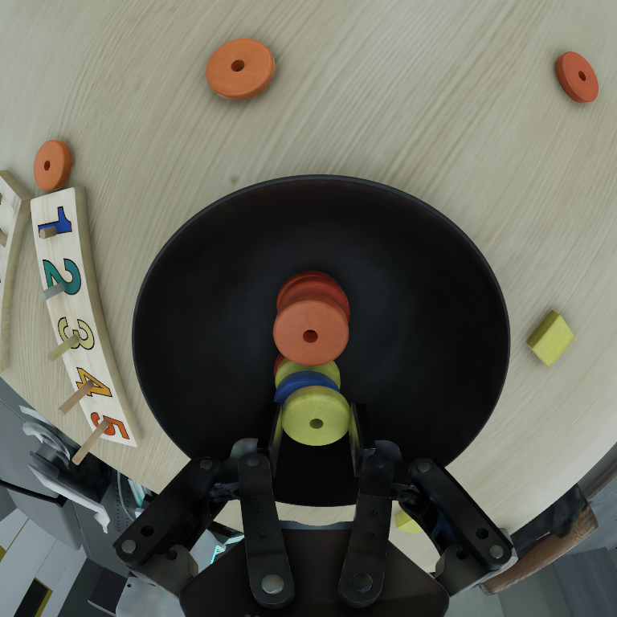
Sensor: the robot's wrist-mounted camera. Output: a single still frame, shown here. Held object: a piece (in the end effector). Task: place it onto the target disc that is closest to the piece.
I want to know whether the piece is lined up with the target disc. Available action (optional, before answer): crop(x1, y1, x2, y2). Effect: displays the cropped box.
crop(240, 320, 390, 470)
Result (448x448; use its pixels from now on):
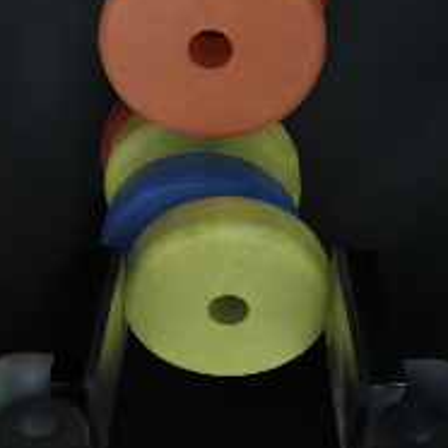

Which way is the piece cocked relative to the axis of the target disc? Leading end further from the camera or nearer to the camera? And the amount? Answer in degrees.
Further, 1°

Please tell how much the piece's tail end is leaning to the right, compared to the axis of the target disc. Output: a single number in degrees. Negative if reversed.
2

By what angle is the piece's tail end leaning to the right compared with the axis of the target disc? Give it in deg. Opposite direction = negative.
2

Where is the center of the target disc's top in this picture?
(200,261)

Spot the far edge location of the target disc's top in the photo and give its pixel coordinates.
(195,332)

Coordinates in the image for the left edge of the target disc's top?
(99,252)

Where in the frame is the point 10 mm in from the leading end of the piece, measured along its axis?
(227,308)

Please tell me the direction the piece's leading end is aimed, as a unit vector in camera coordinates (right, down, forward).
[0.03, -0.35, 0.94]

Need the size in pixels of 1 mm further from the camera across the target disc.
4.1

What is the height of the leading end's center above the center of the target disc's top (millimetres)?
1 mm

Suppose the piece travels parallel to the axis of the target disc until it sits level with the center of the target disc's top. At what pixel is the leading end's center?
(227,268)

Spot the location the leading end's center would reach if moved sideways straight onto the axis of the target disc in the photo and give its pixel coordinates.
(199,265)

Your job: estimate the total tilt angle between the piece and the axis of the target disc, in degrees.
2°
